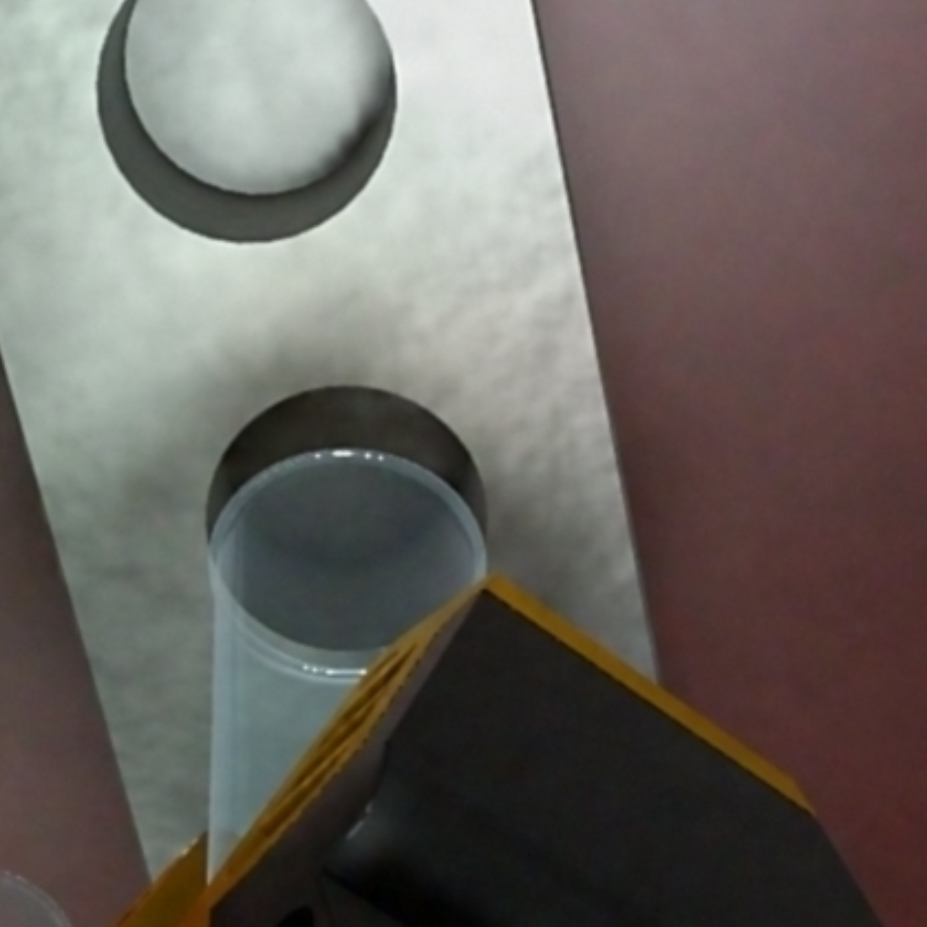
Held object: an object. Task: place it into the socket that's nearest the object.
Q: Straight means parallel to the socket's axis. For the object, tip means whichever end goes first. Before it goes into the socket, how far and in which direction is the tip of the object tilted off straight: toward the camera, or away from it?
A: 14° toward the camera
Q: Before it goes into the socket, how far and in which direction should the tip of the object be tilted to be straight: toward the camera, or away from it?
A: 14° away from the camera
